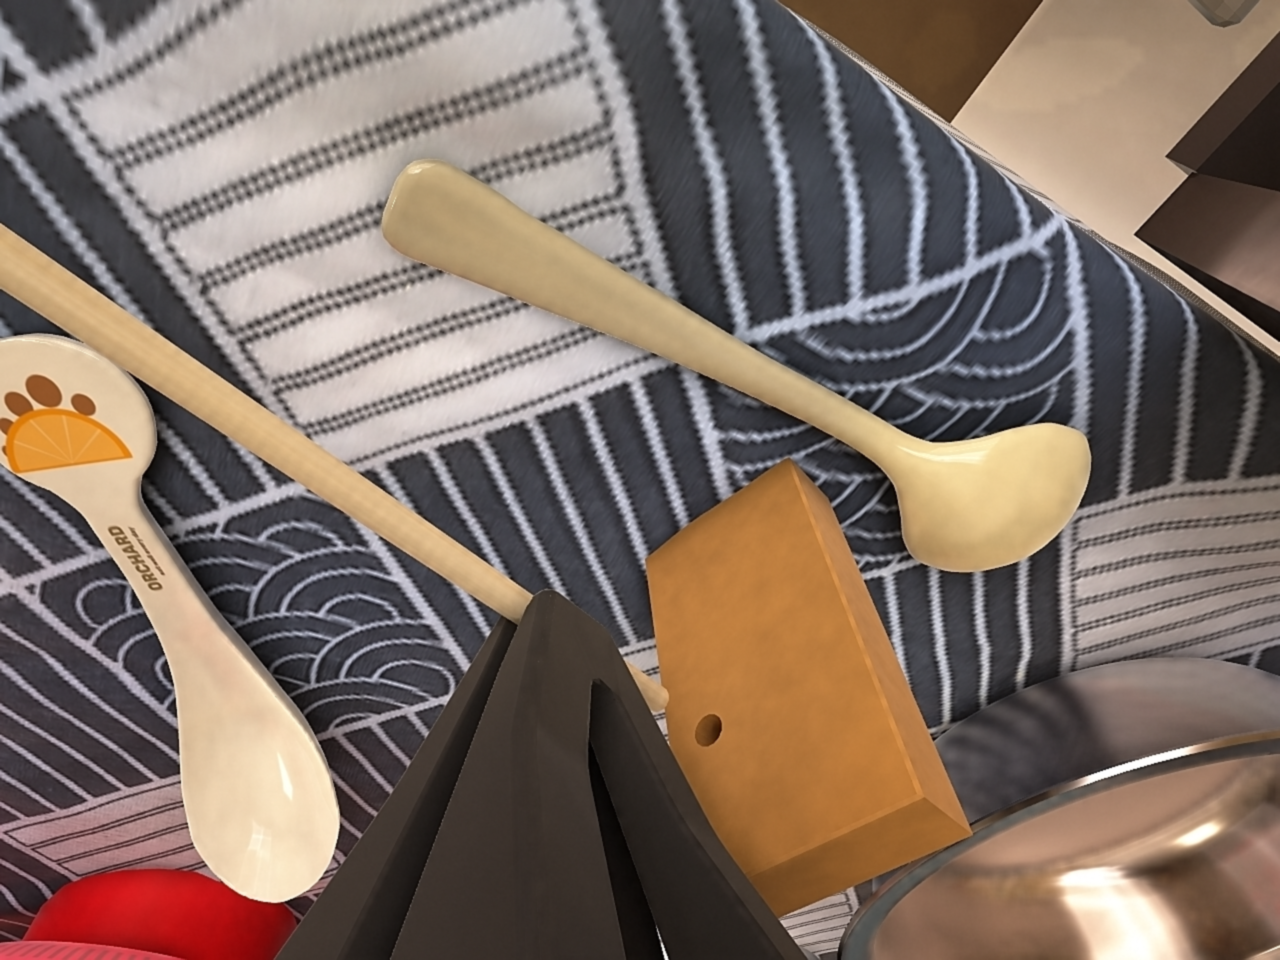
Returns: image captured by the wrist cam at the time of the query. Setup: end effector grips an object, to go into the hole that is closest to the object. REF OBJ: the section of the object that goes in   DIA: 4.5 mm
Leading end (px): [660, 701]
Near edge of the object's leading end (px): [668, 706]
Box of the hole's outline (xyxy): [694, 714, 721, 746]
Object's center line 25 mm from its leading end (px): [560, 634]
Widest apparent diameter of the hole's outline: 34 px
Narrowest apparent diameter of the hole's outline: 24 px
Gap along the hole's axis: 0.0148 m
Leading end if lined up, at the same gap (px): [655, 694]
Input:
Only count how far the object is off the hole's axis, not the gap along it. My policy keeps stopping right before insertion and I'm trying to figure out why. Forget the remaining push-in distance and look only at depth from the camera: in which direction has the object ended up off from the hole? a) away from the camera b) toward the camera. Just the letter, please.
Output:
b
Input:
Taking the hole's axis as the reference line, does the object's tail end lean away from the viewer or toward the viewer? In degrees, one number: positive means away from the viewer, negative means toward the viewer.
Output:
-5
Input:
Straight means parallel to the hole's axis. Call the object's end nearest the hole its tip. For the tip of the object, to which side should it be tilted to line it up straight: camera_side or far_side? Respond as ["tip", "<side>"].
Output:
["tip", "camera_side"]
